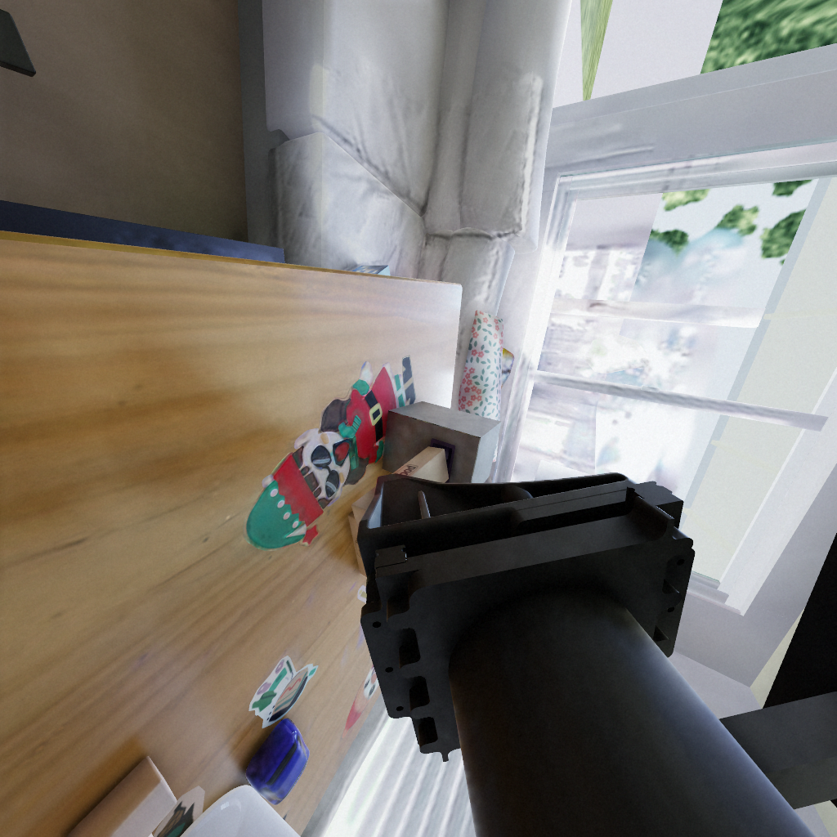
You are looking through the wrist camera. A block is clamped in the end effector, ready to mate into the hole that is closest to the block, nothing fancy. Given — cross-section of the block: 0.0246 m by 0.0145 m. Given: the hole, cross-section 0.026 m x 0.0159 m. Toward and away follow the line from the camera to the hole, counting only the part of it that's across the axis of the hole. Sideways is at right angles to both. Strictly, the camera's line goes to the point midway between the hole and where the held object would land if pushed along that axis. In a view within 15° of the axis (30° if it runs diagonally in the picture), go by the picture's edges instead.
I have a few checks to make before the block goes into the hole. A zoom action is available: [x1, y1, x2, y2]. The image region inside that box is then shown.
[390, 410, 490, 510]
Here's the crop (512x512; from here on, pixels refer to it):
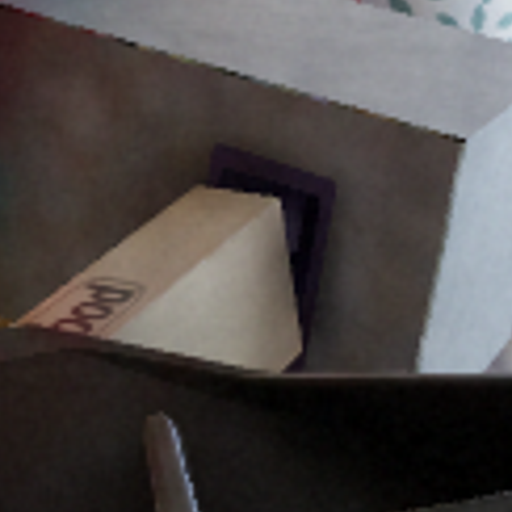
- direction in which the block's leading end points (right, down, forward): [0.58, -0.35, 0.73]
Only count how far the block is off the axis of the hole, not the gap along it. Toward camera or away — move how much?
2.0 mm away from the camera.
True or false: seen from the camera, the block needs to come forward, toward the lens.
False
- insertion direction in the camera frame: [0.49, -0.18, 0.85]
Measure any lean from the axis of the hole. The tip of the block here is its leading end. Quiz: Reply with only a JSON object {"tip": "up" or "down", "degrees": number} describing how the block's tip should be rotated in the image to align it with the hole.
{"tip": "down", "degrees": 4}
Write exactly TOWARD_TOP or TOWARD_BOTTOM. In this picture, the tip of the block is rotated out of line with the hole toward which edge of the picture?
TOWARD_TOP
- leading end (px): (250, 267)
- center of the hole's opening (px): (257, 263)
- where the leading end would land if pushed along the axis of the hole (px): (266, 255)
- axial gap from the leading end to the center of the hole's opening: 5.3 mm
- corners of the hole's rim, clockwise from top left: (222, 165), (321, 197), (292, 361), (197, 324)
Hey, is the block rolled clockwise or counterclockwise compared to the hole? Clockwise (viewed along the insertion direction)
counterclockwise
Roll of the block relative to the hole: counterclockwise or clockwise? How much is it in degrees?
13° counterclockwise
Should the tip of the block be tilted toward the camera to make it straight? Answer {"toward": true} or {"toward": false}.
{"toward": false}
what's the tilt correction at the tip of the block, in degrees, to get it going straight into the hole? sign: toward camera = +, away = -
-12°
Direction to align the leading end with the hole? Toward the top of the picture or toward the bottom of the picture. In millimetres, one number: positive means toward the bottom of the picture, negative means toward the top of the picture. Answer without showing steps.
0.1
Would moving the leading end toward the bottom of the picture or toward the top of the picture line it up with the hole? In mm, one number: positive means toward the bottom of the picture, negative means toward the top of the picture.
0.1
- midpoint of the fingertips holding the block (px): (9, 425)
